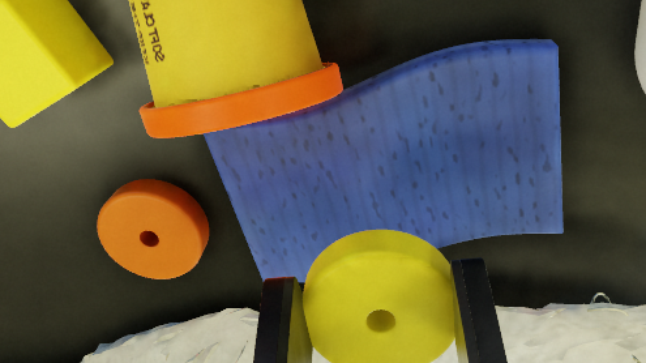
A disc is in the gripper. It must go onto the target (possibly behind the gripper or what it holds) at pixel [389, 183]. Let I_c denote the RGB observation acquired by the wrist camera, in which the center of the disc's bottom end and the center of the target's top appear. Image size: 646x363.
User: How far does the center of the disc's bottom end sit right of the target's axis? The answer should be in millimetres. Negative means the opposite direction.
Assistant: -3

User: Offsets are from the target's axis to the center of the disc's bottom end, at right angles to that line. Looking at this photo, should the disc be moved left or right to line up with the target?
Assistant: It should be moved right.

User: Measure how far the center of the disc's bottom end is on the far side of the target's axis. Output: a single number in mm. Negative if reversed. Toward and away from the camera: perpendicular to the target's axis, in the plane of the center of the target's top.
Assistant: 3
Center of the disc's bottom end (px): (380, 291)
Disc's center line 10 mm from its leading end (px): (380, 319)
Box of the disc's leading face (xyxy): [305, 227, 456, 347]
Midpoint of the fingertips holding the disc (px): (378, 286)
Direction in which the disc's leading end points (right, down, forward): [0.02, -0.54, 0.84]
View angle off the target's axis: 27°
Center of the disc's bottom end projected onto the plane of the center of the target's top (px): (381, 190)
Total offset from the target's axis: 4 mm
